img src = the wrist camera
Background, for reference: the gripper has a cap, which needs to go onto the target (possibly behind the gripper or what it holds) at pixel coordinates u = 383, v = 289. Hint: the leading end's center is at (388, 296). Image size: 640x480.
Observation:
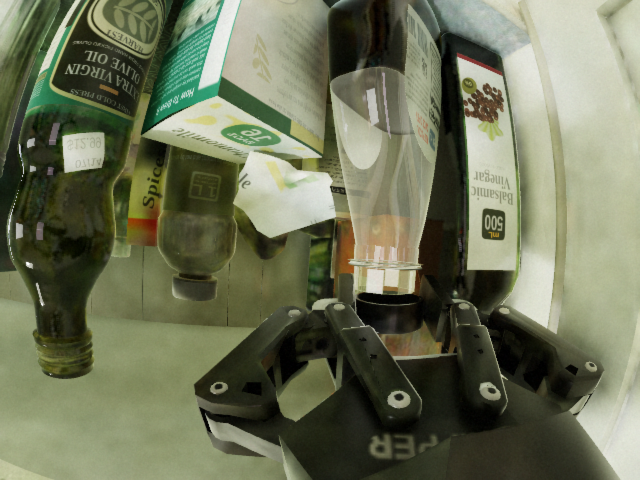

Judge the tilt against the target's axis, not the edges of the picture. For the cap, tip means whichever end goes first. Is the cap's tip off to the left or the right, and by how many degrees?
The left, 3°

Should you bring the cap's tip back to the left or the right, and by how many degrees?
The right, 3°

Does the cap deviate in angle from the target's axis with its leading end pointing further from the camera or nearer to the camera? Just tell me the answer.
nearer

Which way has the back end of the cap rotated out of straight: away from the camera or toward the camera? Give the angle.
Away from the camera, 3°
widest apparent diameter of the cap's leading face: 70 px
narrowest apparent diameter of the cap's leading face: 16 px
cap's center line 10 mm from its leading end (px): (388, 314)
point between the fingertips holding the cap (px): (385, 289)
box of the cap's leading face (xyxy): [353, 289, 424, 305]
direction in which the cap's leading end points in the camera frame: [0.01, -1.00, -0.03]
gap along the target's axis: 3.5 mm
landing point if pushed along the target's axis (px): (389, 290)
